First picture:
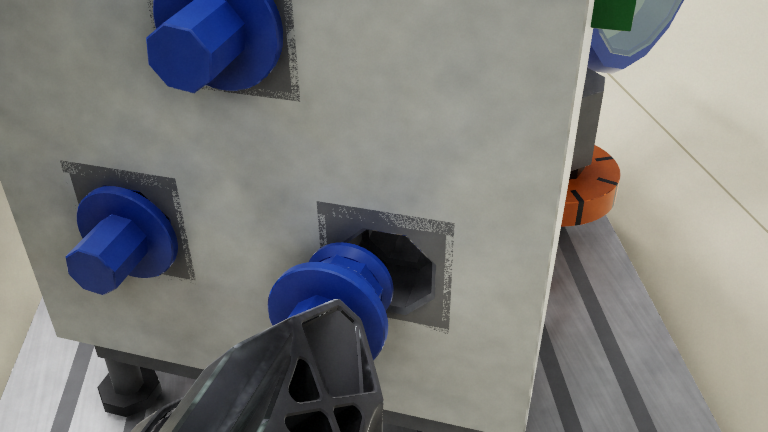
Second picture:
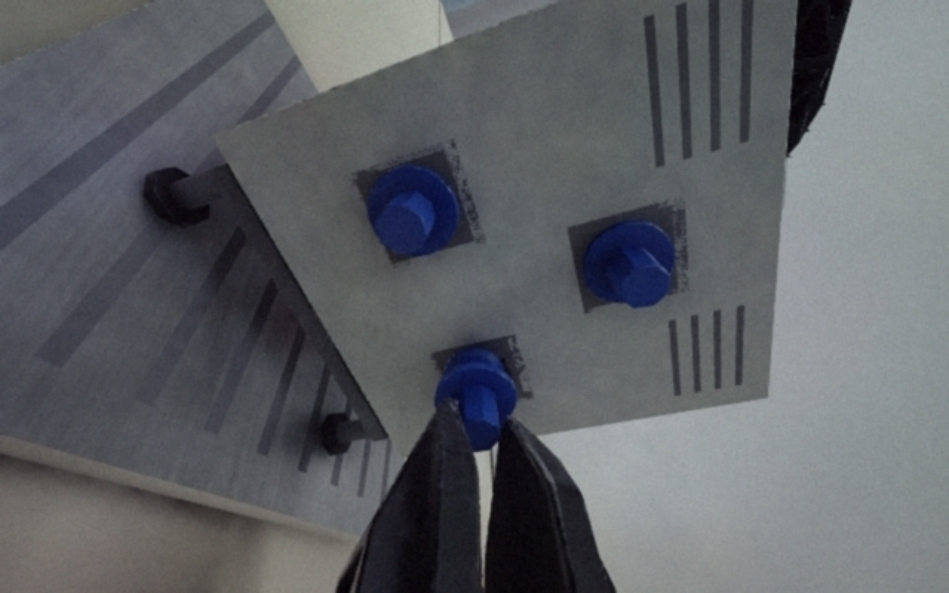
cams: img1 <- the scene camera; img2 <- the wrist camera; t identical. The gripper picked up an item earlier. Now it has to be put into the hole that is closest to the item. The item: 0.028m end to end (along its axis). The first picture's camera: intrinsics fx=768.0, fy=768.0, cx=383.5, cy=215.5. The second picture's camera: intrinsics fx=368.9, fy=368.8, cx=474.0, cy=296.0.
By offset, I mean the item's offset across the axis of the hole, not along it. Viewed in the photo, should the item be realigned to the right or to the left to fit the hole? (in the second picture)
Right
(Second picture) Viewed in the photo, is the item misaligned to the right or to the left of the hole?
Left
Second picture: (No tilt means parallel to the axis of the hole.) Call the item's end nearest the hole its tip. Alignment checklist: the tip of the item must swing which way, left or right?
right
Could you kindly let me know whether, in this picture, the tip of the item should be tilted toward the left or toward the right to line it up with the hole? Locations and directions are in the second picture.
The tip should be tilted toward the right.
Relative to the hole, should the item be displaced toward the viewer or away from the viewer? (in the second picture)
Away from the viewer
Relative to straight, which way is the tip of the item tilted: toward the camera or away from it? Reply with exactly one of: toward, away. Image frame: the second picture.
away
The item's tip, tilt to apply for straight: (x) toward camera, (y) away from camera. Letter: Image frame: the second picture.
x
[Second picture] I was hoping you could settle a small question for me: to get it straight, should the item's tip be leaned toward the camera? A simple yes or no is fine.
Yes
